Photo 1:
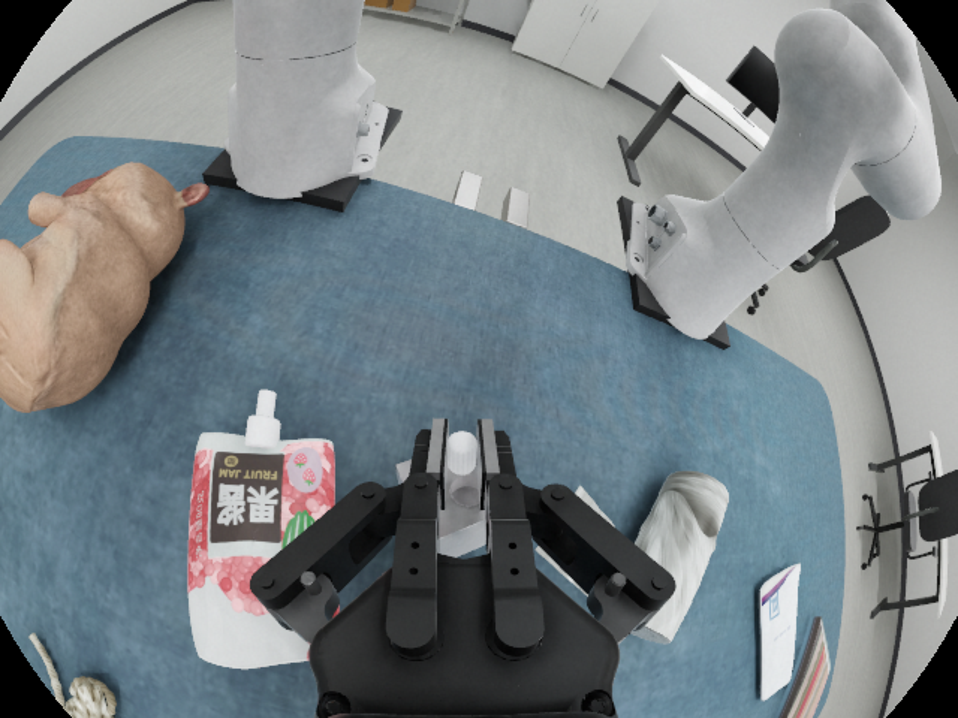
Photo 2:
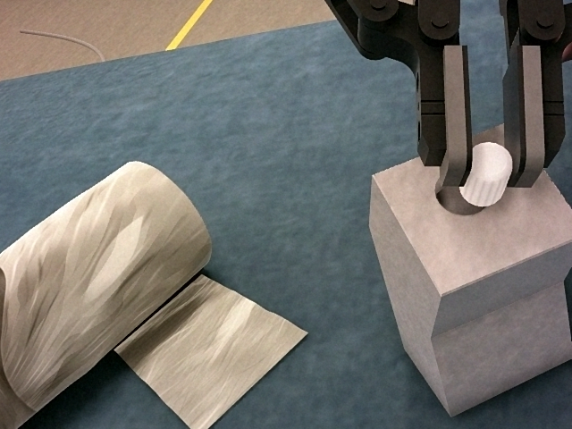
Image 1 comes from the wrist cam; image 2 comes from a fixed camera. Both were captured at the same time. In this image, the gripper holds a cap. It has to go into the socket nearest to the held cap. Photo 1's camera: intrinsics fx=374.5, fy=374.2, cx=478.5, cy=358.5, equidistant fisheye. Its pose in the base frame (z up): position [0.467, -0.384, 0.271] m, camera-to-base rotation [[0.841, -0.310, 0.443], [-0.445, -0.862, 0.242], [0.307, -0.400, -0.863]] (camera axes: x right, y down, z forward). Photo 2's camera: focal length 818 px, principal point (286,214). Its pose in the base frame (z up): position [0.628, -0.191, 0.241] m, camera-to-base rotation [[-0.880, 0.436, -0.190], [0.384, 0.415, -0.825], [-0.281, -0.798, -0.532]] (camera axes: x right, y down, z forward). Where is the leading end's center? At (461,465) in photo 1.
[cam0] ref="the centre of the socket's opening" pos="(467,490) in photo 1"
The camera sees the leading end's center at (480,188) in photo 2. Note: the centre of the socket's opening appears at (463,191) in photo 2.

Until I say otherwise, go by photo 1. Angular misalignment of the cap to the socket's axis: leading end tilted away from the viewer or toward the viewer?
Toward

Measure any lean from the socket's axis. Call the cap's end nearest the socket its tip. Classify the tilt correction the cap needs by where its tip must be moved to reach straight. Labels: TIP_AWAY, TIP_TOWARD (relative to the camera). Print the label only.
TIP_AWAY

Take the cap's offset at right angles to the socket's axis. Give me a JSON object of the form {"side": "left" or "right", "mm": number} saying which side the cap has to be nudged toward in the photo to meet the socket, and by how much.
{"side": "right", "mm": 3.7}

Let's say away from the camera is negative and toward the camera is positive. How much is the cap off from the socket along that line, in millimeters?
-6.7 mm
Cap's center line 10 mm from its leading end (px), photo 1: (461,452)
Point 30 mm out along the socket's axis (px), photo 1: (469,457)
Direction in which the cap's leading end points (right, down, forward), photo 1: [-0.05, 0.82, 0.57]
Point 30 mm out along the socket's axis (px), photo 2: (475,139)
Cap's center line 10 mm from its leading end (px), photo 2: (485,173)
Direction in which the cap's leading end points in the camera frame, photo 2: [0.06, 0.42, 0.90]
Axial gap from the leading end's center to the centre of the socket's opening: 13.0 mm
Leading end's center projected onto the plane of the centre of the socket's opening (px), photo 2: (474,209)
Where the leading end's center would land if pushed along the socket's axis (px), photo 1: (461,479)
